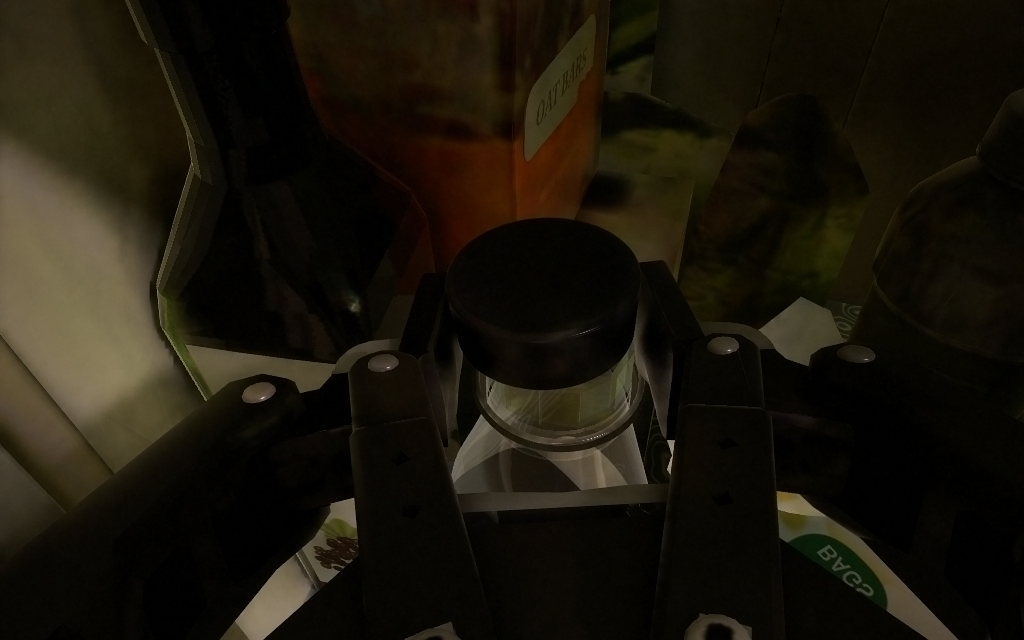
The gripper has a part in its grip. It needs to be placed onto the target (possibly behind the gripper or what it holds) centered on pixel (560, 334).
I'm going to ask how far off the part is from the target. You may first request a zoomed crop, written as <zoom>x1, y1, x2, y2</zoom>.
<zoom>420, 150, 720, 450</zoom>
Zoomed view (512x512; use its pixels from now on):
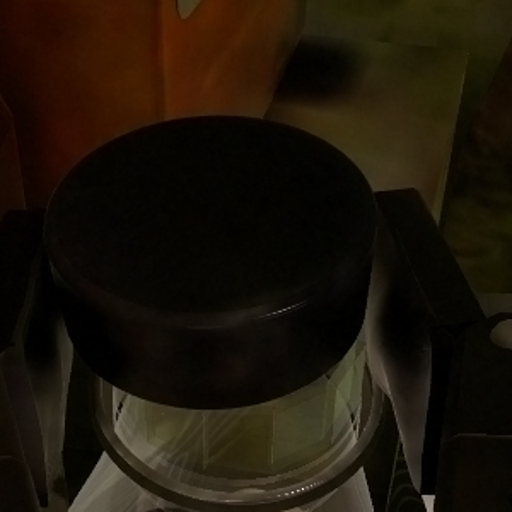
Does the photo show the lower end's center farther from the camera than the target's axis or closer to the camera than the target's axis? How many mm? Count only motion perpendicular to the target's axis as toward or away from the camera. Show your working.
Lower end at (214, 300), target at (239, 315)
Gap along the axis ≈ 3.5 mm
Pushed straight on, it lands at (213, 319)
Its miss has a component of 4.2 px closer to the camera
Scale that way ≈ 5.58 px/mm
Offset = 4.2 / 5.58 = 0.8 mm
Final answer: closer, 0.8 mm
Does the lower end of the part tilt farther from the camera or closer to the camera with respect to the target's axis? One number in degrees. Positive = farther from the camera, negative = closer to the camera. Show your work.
If it were straight, the part would be seen about 45° from end-on
It's seen about 47° from end-on
Its upper end leans 47 - 45 = 2° farther from the camera, so its lower end points closer to the camera
Final answer: -2
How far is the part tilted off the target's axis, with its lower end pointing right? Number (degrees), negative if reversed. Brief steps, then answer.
Lower end at (214, 300)
10 mm back along its center line: (209, 239)
If it were straight, that would be at (214, 242)
The difference has a component of 5.4 px left
At about 8.26 px/mm, that's 5.4 / 8.26 = 0.7 mm
Its upper end leans asin(0.7 / 10) = 4° that way, so its lower end points right
Final answer: 4
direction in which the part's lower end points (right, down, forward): [0.09, 0.74, 0.67]
